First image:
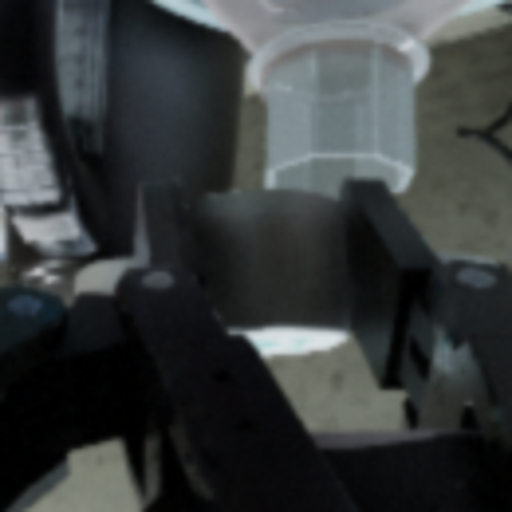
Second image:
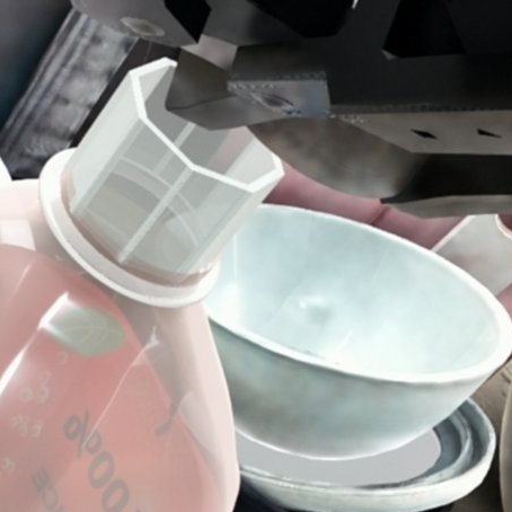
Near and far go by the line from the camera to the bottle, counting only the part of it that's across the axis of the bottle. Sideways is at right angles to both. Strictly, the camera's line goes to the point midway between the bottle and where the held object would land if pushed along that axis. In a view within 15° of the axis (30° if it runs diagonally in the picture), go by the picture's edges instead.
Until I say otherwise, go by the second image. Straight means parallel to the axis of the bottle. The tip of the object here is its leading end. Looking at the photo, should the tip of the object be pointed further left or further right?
It should be pointed further left.
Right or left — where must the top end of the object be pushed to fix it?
It must be pushed to the right.
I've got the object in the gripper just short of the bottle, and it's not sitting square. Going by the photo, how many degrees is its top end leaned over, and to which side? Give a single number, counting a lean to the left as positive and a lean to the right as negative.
4°
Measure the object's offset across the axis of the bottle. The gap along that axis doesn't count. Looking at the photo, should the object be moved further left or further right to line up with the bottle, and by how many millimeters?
Further left, 12.2 mm
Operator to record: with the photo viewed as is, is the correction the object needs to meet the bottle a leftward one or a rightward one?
Leftward
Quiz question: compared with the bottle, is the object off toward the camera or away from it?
Away from it
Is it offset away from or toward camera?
Away
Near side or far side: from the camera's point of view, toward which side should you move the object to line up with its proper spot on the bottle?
Near side
